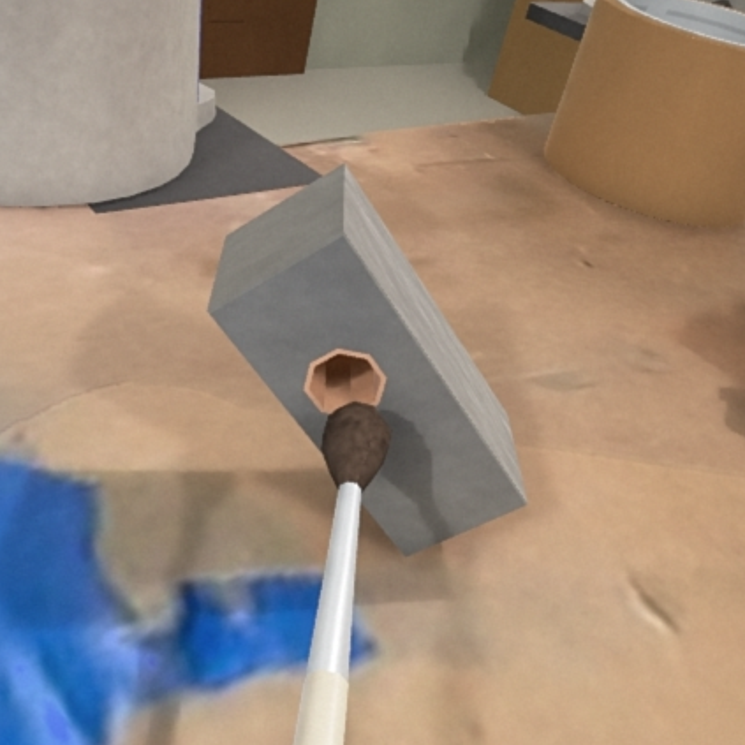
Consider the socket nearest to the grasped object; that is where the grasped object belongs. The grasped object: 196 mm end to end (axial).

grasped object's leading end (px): (359, 415)
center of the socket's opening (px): (344, 384)
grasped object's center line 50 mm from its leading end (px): (331, 636)
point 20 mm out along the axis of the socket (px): (344, 449)
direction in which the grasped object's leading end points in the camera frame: [0.12, -0.63, 0.76]
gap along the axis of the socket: 8 mm
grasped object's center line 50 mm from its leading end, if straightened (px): (361, 624)
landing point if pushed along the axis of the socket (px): (358, 392)
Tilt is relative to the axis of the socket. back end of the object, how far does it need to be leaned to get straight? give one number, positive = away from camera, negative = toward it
-3°
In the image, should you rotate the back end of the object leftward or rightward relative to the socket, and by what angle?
Rightward, 5°
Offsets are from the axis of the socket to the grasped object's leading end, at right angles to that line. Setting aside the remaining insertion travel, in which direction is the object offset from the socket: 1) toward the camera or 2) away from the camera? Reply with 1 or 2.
2
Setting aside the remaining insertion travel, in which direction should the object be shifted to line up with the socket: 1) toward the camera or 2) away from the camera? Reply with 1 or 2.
1
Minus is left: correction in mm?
-3 mm
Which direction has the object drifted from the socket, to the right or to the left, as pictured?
It has drifted to the right.
